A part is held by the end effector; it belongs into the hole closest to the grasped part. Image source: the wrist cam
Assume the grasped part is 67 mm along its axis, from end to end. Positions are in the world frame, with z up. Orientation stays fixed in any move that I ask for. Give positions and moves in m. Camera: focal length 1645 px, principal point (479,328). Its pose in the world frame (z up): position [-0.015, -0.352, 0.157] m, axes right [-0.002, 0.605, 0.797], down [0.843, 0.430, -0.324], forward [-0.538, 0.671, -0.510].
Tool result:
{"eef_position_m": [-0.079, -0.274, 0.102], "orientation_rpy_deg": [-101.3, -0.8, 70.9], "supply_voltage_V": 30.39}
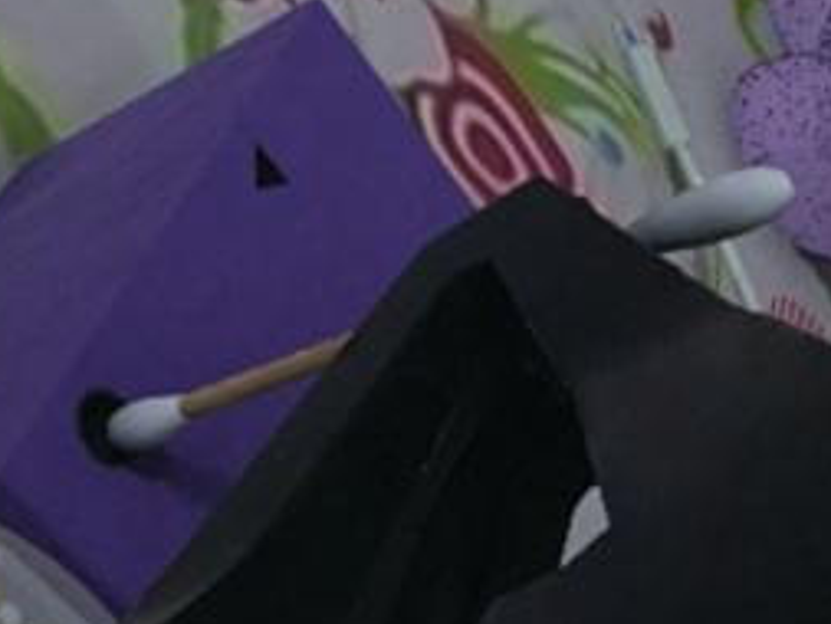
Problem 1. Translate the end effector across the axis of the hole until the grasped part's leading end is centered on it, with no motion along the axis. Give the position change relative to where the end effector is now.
[-0.001, 0.000, 0.000]
